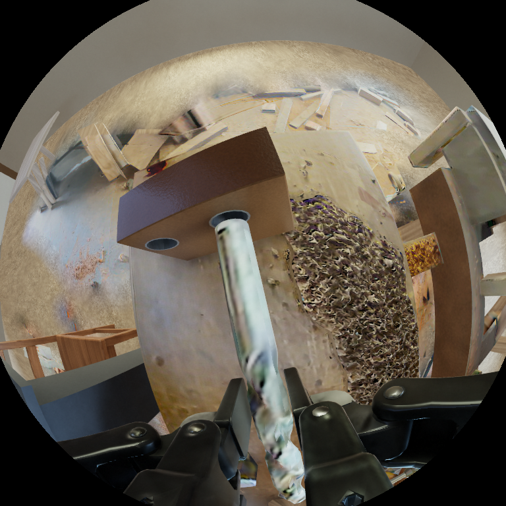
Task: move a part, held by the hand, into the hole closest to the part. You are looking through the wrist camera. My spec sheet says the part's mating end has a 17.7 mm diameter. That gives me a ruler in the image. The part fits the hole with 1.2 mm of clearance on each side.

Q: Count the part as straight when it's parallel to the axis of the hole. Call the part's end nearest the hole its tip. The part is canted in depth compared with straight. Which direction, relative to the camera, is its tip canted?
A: Away from the camera

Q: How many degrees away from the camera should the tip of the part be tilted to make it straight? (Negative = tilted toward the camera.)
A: -8.4°

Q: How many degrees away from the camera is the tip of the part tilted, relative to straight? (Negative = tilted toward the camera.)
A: 8.4°
